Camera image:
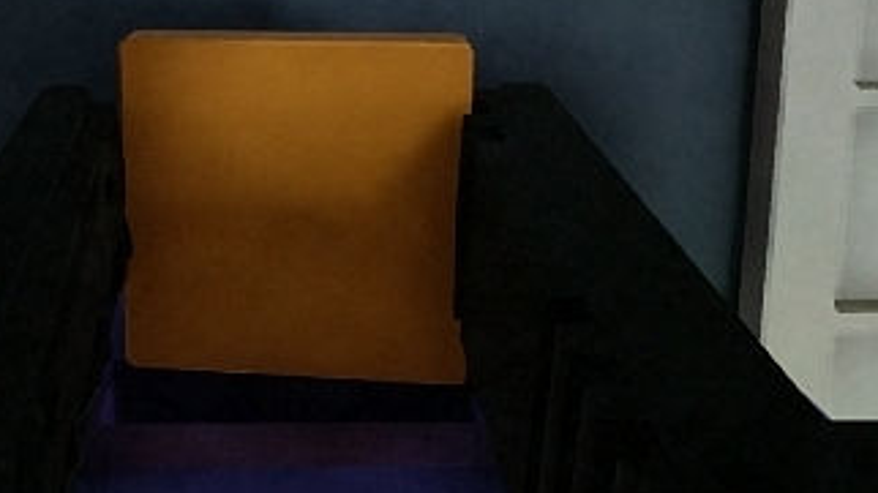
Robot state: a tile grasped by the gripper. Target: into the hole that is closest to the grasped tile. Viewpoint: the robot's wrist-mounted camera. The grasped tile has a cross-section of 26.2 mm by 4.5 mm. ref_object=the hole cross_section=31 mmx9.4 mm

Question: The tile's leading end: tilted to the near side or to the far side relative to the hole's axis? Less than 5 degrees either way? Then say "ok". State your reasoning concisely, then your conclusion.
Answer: If it were straight, the tile would be seen about 60° from end-on
It's seen about 61° from end-on
Its rear end leans 61 - 60 = 1° to the far side, so its leading end points to the near side
=> ok
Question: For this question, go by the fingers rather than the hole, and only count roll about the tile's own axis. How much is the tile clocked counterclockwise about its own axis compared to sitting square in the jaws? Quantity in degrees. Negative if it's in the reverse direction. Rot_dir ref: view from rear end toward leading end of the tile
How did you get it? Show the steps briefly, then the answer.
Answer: Across its leading end, its midline runs from (132, 353) to (463, 372)
Square in the fingers, that would run from (129, 362) to (460, 362)
So it's rolled about 6° clockwise
=> -6
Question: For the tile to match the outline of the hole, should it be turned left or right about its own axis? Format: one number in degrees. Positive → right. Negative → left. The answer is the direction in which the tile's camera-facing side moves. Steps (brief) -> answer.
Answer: Across its leading end, its midline runs from (132, 353) to (463, 372)
Matched to the hole, that would run from (128, 363) to (460, 361)
So it's rolled about 7° left
=> +7
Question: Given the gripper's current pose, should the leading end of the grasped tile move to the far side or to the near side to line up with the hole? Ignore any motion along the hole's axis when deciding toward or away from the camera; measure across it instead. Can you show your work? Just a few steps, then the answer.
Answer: Leading end at (294, 362), hole at (297, 388)
Gap along the axis ≈ 3.3 mm
Pushed straight in, it lands at (294, 401)
Its miss has a component of 12.6 px to the near side
Scale that way ≈ 7.06 px/mm
Offset = 12.6 / 7.06 = 1.8 mm
=> far side
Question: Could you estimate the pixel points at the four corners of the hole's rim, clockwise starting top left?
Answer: (114, 359), (474, 357), (503, 422), (97, 424)
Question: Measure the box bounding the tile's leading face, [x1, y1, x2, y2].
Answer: [125, 339, 466, 388]
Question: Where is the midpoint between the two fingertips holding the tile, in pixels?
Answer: (293, 180)
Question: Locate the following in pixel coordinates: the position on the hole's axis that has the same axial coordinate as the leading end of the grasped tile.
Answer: (297, 351)
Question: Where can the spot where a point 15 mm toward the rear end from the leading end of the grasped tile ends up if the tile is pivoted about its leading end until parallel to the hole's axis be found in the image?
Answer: (294, 179)
